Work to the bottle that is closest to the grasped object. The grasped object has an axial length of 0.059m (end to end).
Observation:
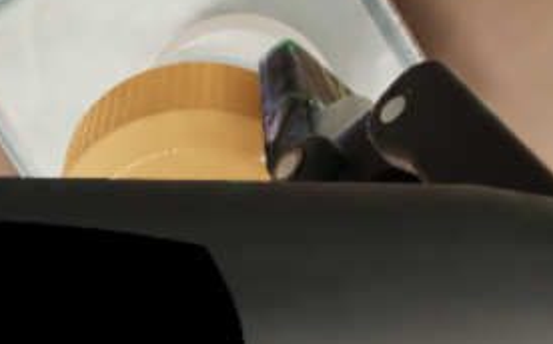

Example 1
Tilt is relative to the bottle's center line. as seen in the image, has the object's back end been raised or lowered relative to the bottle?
it's been lowered.
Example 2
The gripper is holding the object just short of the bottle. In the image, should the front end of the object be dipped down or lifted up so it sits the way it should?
down
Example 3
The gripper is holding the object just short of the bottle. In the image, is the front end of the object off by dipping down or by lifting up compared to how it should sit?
up
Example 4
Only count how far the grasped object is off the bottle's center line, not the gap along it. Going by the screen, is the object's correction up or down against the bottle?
The correction is up on the screen.
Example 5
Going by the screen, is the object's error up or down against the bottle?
The error is down on the screen.
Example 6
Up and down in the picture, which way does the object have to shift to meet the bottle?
Up
